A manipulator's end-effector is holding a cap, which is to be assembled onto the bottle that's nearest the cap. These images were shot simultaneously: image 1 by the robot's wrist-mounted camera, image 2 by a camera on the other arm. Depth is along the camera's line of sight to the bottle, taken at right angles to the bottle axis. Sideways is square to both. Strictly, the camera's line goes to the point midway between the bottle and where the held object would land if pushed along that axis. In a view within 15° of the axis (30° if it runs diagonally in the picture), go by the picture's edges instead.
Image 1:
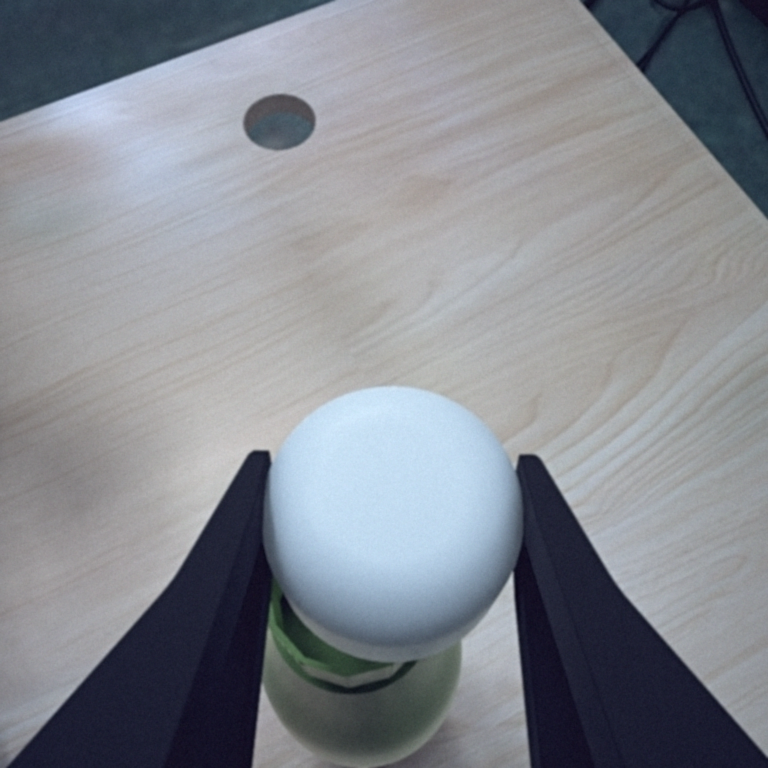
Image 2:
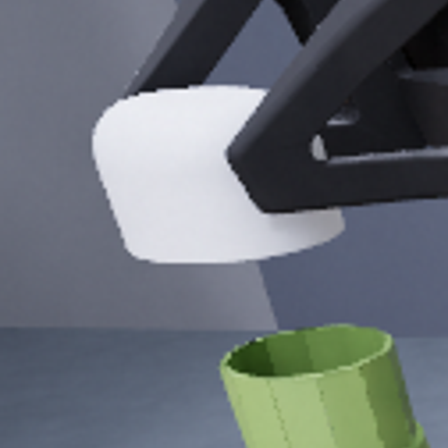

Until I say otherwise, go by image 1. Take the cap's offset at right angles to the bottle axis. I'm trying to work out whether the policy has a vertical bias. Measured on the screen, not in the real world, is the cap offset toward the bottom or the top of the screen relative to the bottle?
Top
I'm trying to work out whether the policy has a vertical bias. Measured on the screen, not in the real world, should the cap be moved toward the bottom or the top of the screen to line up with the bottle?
Bottom
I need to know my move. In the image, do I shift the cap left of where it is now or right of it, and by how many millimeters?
Left of it, 8.3 mm
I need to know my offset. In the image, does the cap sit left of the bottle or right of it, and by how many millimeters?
Right of it, 8.3 mm
